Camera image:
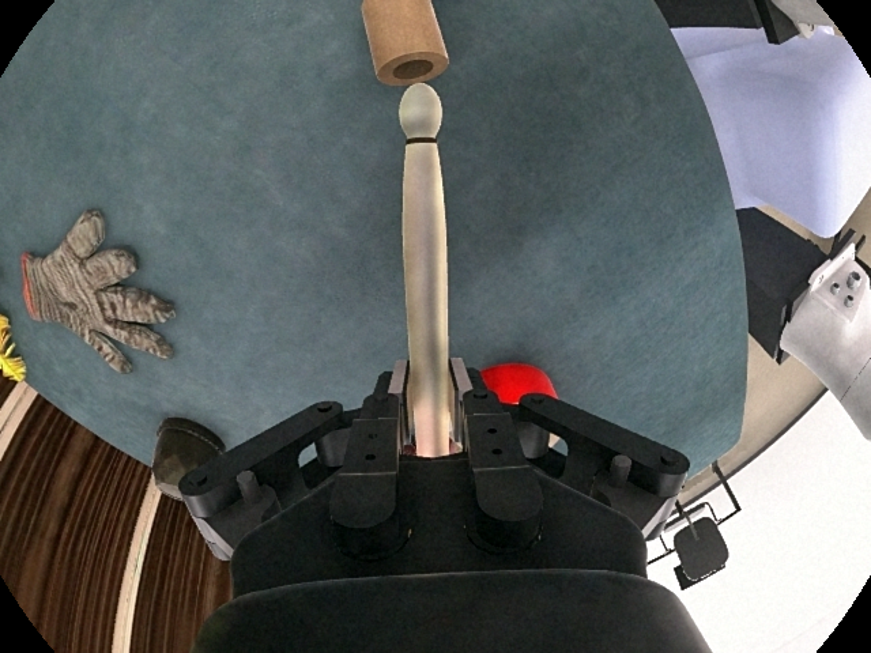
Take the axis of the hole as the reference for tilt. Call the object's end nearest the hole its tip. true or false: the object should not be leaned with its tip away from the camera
false
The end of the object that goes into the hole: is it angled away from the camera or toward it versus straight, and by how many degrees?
Toward the camera, 9°
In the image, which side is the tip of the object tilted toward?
Right
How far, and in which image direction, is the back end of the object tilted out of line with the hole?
11° to the left
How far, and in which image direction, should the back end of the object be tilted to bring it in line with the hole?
11° to the right
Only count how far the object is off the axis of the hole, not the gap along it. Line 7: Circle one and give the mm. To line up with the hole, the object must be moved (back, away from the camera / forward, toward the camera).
Back, away from the camera, 10.9 mm
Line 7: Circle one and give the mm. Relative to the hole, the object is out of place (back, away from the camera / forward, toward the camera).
Forward, toward the camera, 10.9 mm
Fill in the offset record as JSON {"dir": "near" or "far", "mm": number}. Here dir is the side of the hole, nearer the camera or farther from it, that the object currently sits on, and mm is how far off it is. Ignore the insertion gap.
{"dir": "near", "mm": 10.9}
